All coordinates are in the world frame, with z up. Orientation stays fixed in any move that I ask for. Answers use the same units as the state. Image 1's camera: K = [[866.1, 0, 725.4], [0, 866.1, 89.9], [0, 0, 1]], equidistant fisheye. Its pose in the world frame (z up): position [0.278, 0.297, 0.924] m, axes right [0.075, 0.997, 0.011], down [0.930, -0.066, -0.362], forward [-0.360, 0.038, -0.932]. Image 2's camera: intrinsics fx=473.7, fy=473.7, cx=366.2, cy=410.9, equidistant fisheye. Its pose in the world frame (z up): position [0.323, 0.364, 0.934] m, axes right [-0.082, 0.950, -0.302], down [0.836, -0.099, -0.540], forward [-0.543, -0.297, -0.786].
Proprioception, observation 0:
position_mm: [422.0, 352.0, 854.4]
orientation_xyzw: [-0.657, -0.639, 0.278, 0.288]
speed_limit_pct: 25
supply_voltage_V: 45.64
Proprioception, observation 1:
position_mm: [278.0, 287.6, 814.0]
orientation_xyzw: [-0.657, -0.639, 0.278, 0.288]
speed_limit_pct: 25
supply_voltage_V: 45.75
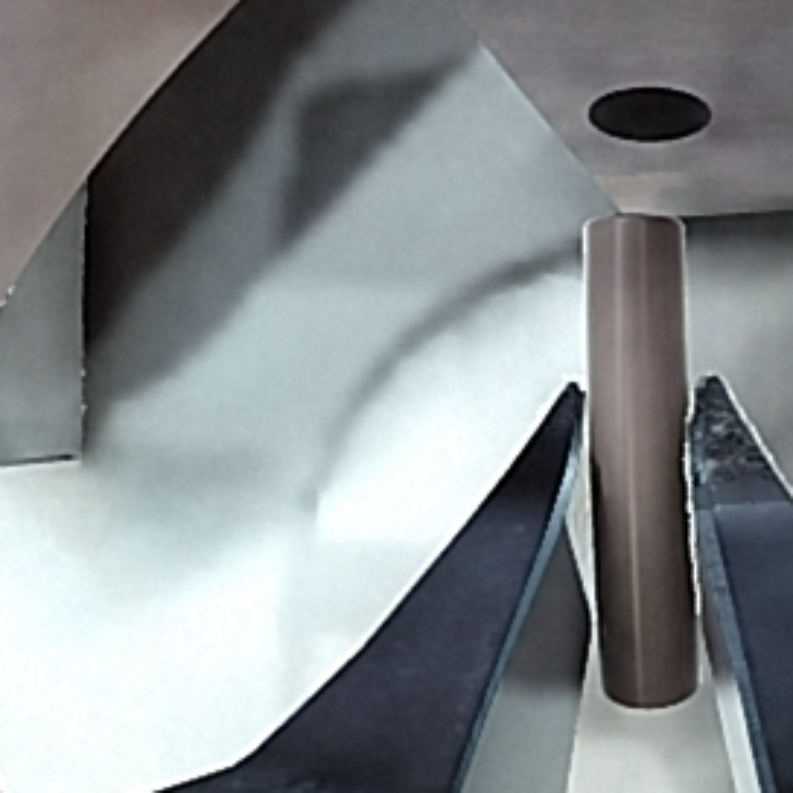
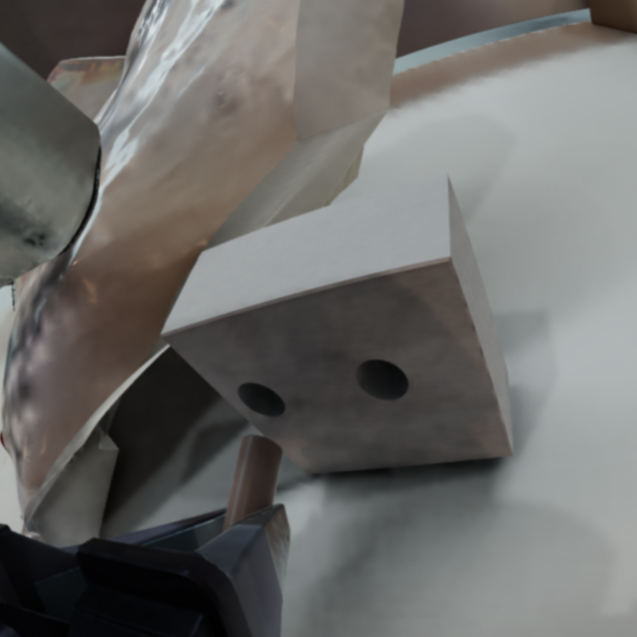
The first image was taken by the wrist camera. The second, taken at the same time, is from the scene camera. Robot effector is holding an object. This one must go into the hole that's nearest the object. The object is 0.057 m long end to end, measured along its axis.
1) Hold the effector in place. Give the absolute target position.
[278.0, 287.6, 814.0]
